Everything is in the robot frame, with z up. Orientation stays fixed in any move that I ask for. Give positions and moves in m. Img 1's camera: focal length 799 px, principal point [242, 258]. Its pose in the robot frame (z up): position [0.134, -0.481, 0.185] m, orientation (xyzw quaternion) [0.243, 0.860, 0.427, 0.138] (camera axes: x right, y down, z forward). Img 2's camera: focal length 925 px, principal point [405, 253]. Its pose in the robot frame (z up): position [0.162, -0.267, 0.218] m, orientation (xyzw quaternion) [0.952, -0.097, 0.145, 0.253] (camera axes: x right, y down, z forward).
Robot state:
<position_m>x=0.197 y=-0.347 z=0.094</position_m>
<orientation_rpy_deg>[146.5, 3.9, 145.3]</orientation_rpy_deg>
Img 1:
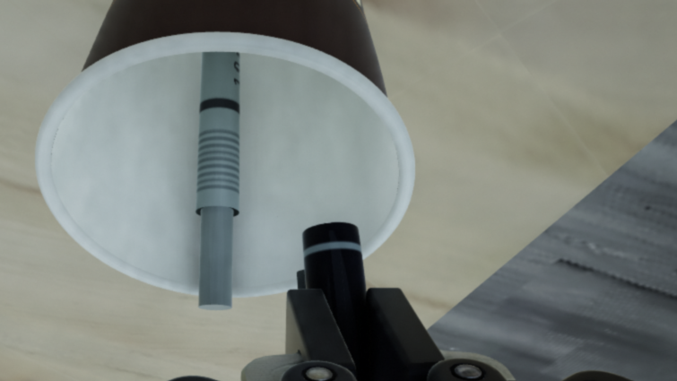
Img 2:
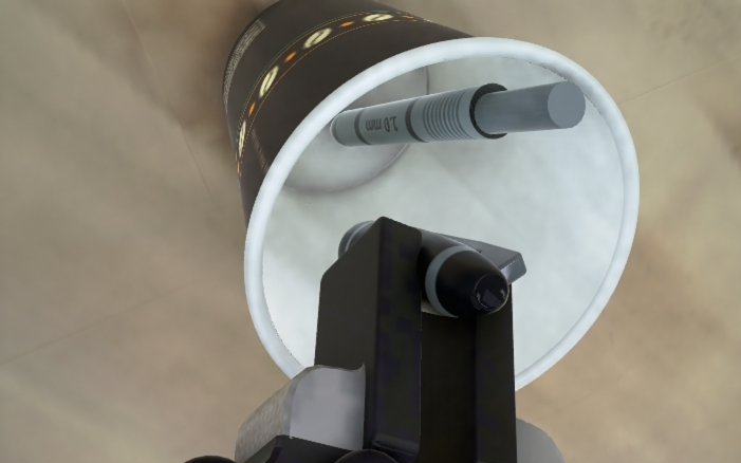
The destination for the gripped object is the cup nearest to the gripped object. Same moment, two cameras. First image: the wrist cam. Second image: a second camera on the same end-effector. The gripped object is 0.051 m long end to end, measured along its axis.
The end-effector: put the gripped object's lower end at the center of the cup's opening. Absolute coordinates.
x=0.218 y=-0.358 z=0.082
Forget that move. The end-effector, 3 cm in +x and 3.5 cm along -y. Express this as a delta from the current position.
x=0.030 y=-0.035 z=0.000
